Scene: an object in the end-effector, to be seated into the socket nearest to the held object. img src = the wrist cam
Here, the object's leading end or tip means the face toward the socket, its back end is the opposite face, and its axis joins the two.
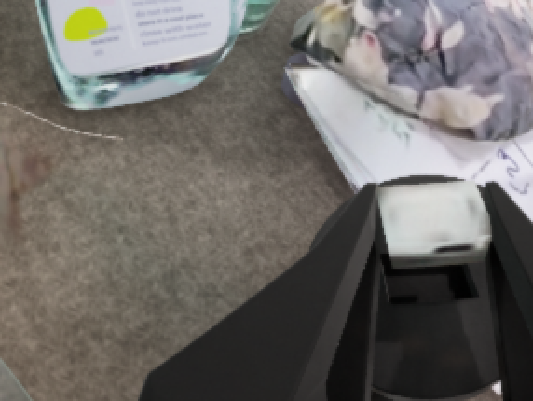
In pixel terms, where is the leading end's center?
(433, 240)
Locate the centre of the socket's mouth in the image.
(427, 276)
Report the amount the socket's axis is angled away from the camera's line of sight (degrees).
20
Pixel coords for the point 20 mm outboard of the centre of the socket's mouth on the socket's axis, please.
(427, 250)
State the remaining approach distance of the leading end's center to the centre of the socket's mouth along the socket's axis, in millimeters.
21.3 mm
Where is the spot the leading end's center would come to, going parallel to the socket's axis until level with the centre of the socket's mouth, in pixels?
(433, 268)
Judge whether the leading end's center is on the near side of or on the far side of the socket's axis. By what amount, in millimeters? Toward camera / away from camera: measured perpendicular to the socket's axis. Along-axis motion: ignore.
2.7 mm to the far side
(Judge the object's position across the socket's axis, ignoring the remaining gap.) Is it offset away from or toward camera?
Away
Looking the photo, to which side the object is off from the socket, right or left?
Right
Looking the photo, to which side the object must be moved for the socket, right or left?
Left
